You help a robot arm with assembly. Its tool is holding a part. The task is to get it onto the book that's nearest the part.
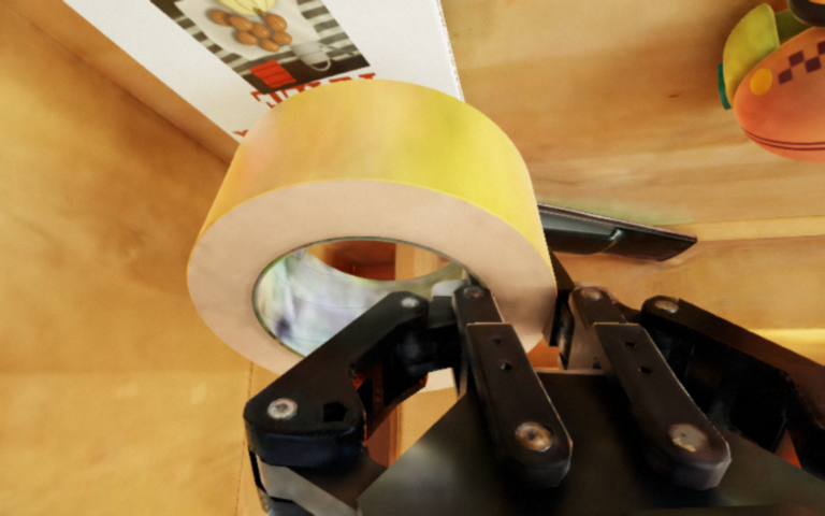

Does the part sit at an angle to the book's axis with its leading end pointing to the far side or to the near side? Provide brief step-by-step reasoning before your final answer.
If it were straight, the part would be seen about 71° from end-on
It's seen about 45° from end-on
Its rear end leans 71 - 45 = 26° to the near side, so its leading end points to the far side
Answer: far side
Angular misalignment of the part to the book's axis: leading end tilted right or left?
right
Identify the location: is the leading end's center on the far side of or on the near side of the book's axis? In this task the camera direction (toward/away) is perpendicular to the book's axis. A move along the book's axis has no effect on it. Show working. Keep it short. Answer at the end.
Leading end at (382, 221), book at (330, 112)
Gap along the axis ≈ 44.4 mm
Pushed straight on, it lands at (385, 122)
Its miss has a component of 5.6 px to the far side
Scale that way ≈ 1.32 px/mm
Offset = 5.6 / 1.32 = 4.2 mm
Answer: far side
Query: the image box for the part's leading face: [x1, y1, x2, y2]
[230, 79, 532, 306]
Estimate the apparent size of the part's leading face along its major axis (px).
305 px
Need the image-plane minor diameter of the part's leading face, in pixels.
225 px
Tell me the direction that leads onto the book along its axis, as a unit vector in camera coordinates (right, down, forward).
[0.01, -0.97, 0.25]
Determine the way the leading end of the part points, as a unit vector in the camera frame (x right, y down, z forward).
[0.03, -0.76, 0.65]
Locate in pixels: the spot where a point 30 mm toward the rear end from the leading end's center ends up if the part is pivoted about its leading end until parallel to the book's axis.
(380, 295)
